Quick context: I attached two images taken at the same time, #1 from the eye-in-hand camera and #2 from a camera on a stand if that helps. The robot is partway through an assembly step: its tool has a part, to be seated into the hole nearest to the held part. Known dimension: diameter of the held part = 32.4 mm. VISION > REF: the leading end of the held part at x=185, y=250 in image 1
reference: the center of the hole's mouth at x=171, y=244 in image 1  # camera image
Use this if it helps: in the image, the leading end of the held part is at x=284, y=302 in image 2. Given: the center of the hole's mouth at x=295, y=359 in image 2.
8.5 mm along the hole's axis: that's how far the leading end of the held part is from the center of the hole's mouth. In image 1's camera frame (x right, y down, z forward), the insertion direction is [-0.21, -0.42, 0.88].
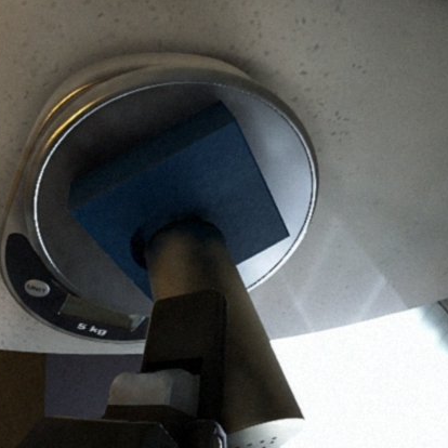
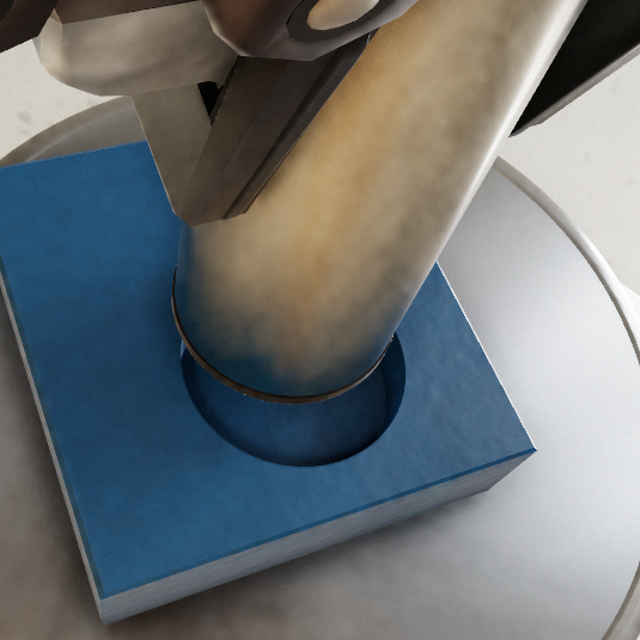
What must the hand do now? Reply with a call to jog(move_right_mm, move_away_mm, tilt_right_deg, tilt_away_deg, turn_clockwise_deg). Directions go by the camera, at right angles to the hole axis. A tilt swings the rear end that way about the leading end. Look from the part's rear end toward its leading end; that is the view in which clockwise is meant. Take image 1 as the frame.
jog(-4.8, 2.8, 0, 1, 0)
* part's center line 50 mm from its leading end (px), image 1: x=218, y=354
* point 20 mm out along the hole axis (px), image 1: x=180, y=278
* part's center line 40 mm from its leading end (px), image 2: x=349, y=99
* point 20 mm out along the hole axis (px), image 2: x=323, y=289
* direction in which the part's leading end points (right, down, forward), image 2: [-0.14, 0.42, 0.89]
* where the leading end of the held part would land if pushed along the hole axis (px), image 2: x=274, y=331
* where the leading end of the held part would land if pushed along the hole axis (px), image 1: x=181, y=237

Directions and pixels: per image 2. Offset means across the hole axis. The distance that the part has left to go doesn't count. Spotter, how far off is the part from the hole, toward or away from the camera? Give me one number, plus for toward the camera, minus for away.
-3 mm
